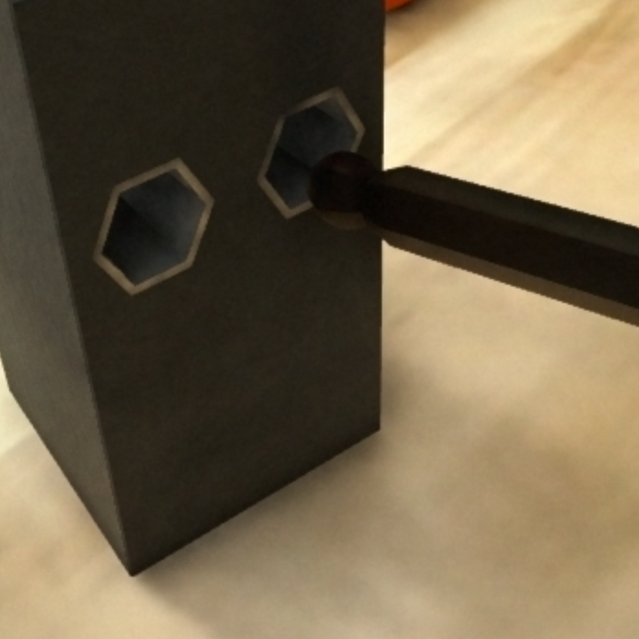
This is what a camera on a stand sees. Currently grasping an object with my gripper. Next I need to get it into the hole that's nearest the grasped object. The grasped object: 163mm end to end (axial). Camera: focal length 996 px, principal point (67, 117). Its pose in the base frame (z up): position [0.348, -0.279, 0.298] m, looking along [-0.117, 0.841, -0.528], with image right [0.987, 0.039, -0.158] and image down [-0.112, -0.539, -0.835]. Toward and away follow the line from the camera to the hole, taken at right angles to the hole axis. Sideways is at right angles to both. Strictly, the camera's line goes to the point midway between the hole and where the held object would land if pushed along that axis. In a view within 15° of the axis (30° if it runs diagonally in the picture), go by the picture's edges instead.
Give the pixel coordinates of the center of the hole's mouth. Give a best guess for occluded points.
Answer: (312, 153)
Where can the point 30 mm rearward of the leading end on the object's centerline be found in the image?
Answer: (565, 257)
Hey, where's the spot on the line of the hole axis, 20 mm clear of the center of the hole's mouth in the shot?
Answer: (430, 234)
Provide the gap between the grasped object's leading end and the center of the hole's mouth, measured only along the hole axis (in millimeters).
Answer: 1 mm
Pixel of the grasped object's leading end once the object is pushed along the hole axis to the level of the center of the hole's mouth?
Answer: (311, 177)
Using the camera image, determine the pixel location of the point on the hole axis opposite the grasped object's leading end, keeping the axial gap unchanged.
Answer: (318, 158)
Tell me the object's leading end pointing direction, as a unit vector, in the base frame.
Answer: [-0.76, 0.65, -0.04]
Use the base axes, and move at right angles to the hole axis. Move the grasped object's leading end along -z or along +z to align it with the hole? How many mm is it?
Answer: +z, 4 mm
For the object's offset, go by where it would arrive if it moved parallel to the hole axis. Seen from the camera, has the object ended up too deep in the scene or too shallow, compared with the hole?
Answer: Too deep
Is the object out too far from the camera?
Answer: Yes
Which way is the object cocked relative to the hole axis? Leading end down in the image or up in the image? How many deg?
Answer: Down, 16.7 degrees
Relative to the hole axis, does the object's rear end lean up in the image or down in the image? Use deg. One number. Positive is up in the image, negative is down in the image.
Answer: +16.7
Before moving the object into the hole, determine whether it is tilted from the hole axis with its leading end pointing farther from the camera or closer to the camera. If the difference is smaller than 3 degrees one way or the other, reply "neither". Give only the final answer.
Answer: Closer
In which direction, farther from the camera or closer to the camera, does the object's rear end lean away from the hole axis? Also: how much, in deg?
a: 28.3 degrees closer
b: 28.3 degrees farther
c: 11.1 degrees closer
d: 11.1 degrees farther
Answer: d
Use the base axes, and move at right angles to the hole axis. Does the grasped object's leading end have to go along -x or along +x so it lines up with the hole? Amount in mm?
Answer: 0 mm
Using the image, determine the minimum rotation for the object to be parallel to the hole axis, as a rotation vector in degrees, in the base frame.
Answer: [2, 1, -20]
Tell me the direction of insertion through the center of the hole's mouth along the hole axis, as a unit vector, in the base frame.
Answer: [-0.50, 0.87, 0.00]
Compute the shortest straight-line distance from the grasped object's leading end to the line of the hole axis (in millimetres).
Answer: 4 mm
